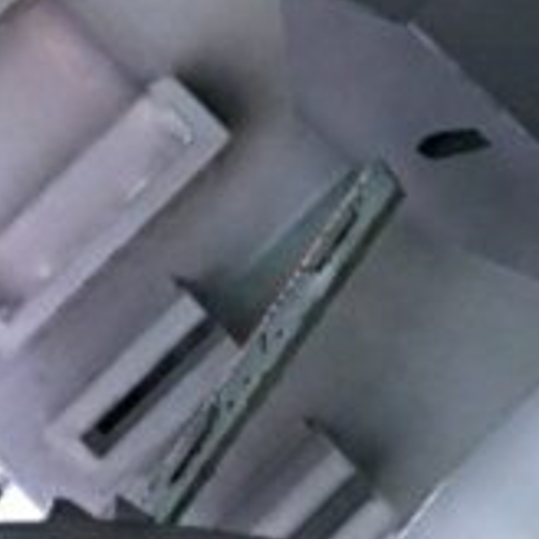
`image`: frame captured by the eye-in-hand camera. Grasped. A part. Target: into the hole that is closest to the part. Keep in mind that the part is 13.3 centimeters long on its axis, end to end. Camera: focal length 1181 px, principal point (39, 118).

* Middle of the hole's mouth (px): (446, 144)
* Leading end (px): (390, 172)
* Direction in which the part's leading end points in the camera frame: [0.52, -0.84, -0.19]
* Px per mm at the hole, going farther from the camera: 1.7
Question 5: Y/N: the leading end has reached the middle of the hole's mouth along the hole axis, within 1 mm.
No
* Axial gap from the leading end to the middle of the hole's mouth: 8.0 mm
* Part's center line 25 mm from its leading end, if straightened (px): (258, 302)
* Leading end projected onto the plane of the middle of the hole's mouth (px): (432, 130)
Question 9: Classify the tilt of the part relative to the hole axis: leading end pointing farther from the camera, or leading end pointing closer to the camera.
Closer
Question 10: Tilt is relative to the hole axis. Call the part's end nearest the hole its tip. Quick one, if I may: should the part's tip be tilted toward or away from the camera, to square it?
Away
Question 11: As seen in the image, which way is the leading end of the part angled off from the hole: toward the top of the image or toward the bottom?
top
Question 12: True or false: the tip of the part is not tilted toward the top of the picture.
False
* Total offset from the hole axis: 2.6 mm
